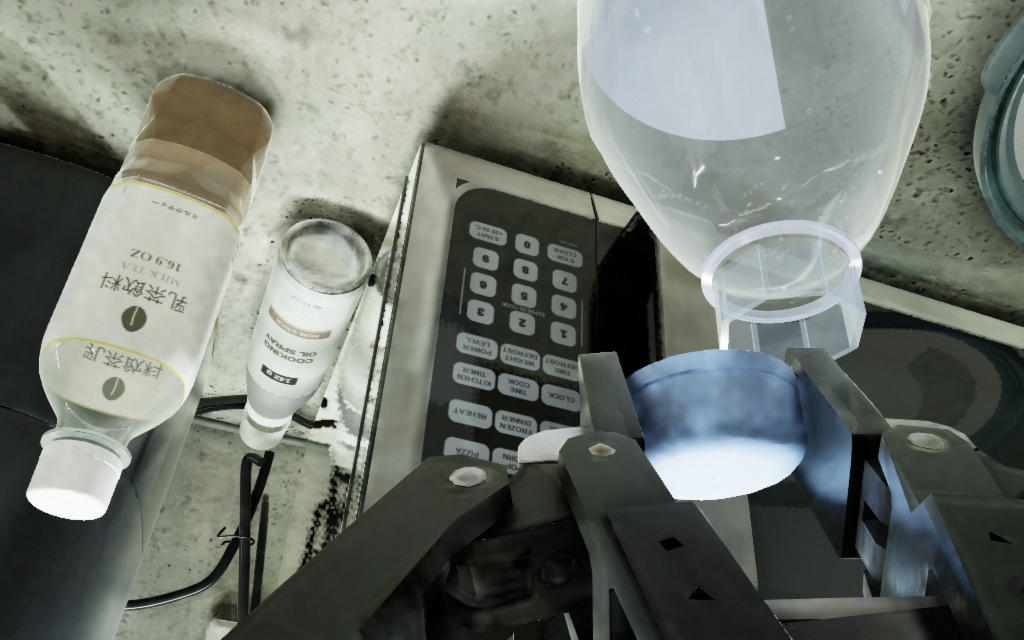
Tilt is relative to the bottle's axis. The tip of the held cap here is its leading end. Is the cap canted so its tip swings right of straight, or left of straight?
Left
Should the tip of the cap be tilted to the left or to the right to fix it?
The tip should be tilted to the right.
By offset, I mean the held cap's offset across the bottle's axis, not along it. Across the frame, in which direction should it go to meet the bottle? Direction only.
right
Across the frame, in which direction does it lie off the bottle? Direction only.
left
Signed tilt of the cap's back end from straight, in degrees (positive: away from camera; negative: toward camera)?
+5.6°
